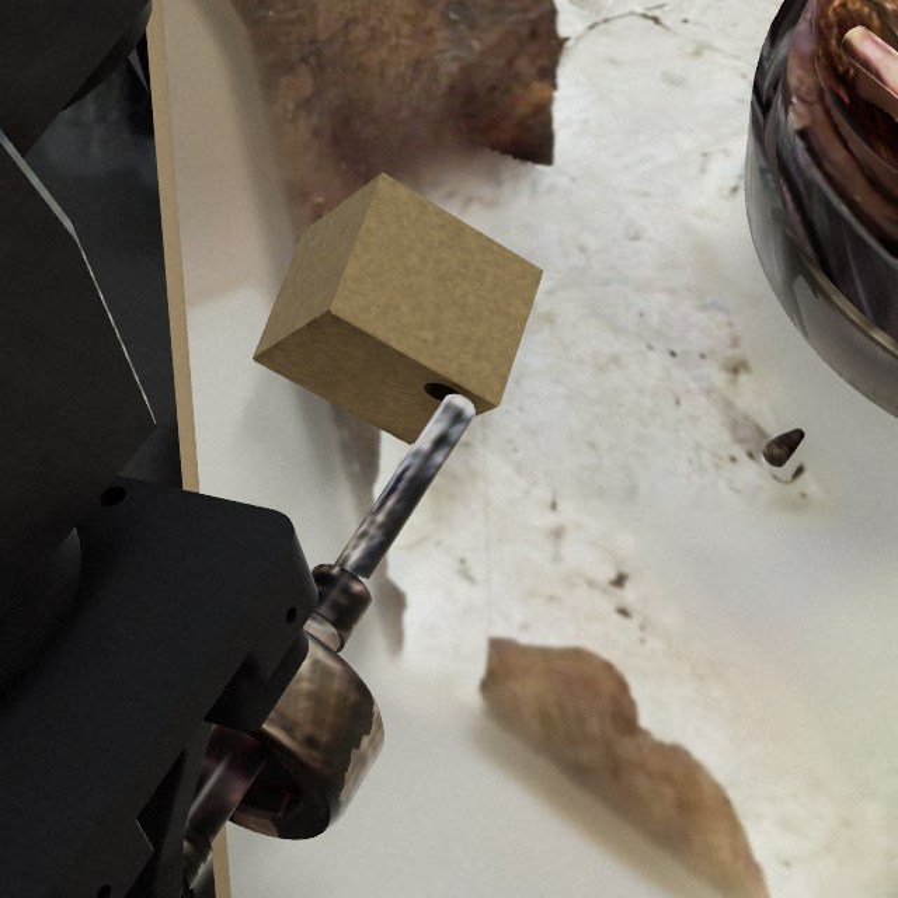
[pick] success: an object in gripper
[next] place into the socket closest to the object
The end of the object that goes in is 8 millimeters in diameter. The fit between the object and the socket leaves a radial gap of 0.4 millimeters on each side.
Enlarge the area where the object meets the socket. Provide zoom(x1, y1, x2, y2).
zoom(370, 370, 560, 560)
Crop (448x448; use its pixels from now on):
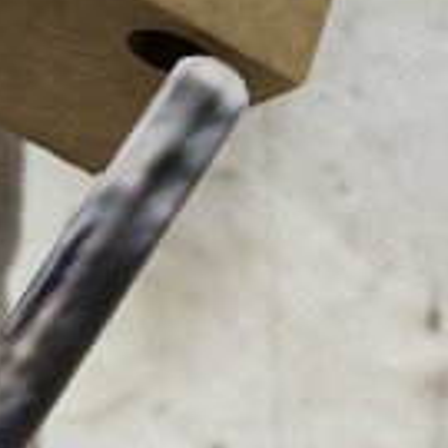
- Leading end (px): (215, 81)
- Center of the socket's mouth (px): (170, 52)
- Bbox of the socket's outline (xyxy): [126, 29, 213, 76]
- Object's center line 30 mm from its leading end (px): (73, 297)
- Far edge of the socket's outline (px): (164, 71)
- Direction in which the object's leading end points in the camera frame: [0.43, -0.67, 0.60]
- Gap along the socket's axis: 3 mm
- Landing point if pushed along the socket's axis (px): (225, 51)
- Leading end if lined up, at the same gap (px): (159, 82)
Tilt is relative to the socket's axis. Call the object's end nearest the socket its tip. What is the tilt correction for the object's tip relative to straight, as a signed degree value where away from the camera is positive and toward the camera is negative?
-15°
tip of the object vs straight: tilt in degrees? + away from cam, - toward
+15°
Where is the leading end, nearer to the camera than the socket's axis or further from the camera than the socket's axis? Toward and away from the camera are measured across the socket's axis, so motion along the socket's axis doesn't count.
Nearer
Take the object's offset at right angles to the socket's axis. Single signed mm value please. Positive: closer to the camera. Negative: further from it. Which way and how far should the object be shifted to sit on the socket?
-4
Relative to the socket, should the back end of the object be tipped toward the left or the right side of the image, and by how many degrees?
Toward the right side, 11 degrees
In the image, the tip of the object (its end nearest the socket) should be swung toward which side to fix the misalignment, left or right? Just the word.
left
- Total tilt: 19 deg
